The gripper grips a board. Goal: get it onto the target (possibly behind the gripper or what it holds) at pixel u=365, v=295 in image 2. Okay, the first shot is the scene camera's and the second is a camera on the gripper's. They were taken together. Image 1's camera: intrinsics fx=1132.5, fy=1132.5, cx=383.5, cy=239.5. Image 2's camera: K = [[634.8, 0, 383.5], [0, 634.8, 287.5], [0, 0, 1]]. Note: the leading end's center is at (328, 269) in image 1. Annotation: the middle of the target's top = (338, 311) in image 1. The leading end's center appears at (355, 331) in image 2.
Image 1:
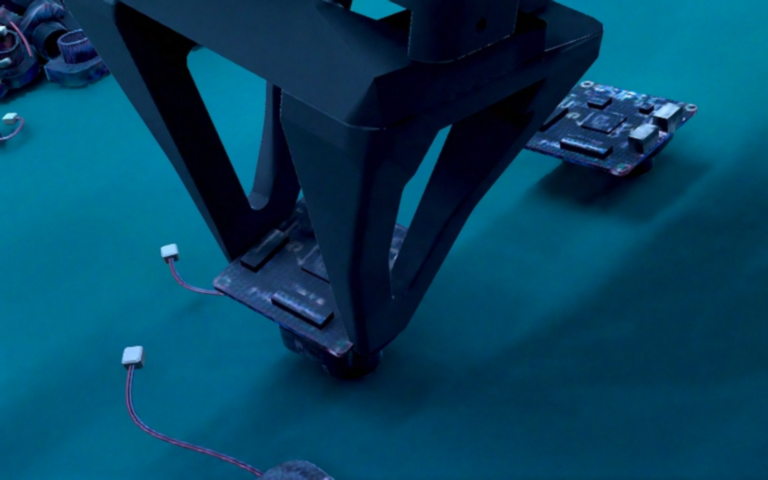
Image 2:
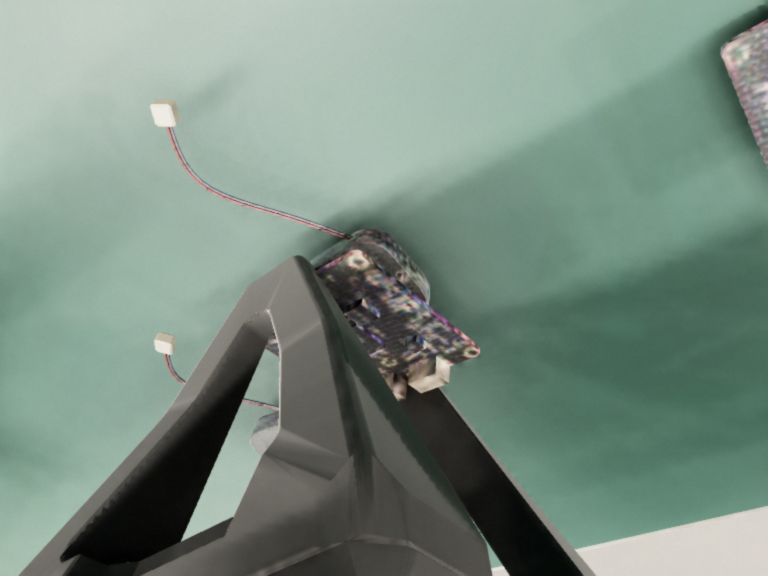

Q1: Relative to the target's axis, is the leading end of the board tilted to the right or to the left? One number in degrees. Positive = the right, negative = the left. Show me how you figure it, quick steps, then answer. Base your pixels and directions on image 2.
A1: Leading end at (355, 331)
10 mm back along its center line: (349, 372)
If it were straight, that would be at (346, 364)
The difference has a component of 4.1 px to the right
At about 5.01 px/mm, that's 4.1 / 5.01 = 0.8 mm
Its tail end leans asin(0.8 / 10) = 5° that way, so its leading end points to the left
Answer: -5
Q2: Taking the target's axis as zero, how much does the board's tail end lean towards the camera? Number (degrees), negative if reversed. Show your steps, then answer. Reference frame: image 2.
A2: If it were straight, the board would be seen about 42° from end-on
It's seen about 55° from end-on
Its tail end leans 55 - 42 = 13° further from the camera, so its leading end points nearer to the camera
Answer: -13
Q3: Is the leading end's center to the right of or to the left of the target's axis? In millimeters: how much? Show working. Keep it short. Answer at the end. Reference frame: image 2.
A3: Leading end at (355, 331), target at (365, 295)
Gap along the axis ≈ 12.1 mm
Pushed straight on, it lands at (364, 296)
Its miss has a component of 0.4 px to the left
Scale that way ≈ 4.43 px/mm
Offset = 0.4 / 4.43 = 0.1 mm
Answer: Left, 0.1 mm
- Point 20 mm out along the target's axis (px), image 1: (322, 240)
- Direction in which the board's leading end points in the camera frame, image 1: [0.08, 0.70, 0.71]
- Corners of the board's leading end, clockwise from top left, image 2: (229, 317), (358, 244), (482, 346), (353, 396)
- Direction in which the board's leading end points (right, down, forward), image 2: [0.10, -0.76, 0.64]
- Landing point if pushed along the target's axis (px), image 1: (338, 312)
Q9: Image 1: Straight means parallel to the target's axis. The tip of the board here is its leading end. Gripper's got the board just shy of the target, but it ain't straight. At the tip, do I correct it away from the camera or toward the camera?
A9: Toward
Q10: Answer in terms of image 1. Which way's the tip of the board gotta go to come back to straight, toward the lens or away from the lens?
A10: Toward
